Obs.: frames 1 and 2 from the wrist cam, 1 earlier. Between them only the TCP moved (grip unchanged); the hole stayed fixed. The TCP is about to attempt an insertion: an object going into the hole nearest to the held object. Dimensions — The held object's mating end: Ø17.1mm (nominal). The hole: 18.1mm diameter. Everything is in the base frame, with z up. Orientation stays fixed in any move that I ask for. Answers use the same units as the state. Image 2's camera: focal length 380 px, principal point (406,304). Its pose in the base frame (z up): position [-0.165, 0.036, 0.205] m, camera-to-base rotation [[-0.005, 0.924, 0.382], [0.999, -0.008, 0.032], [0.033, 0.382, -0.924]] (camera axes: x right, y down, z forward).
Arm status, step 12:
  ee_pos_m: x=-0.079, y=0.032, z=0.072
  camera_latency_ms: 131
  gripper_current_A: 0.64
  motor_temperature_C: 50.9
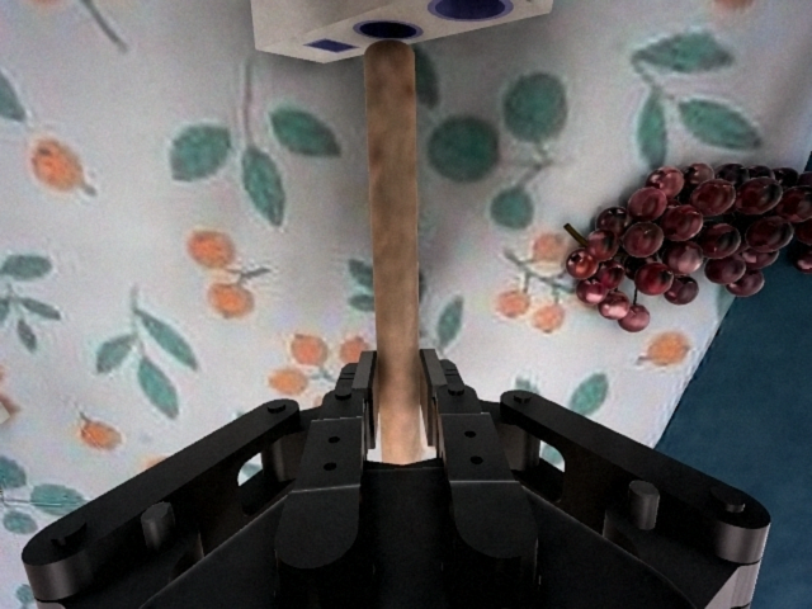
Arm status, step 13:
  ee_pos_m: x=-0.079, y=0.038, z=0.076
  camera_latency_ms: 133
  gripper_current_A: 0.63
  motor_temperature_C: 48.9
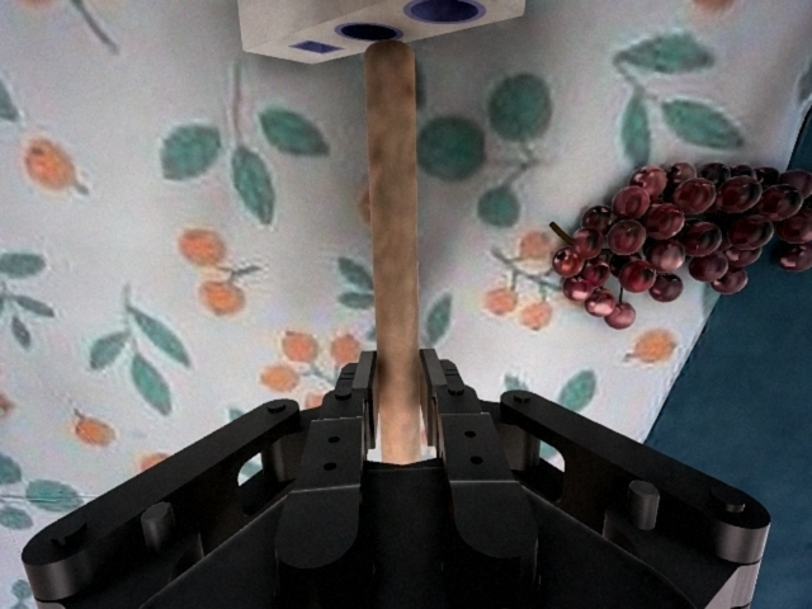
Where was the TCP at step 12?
x=-0.079, y=0.032, z=0.072
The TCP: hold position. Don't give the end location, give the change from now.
x=0.000, y=0.000, z=0.000
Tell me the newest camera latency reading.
133 ms
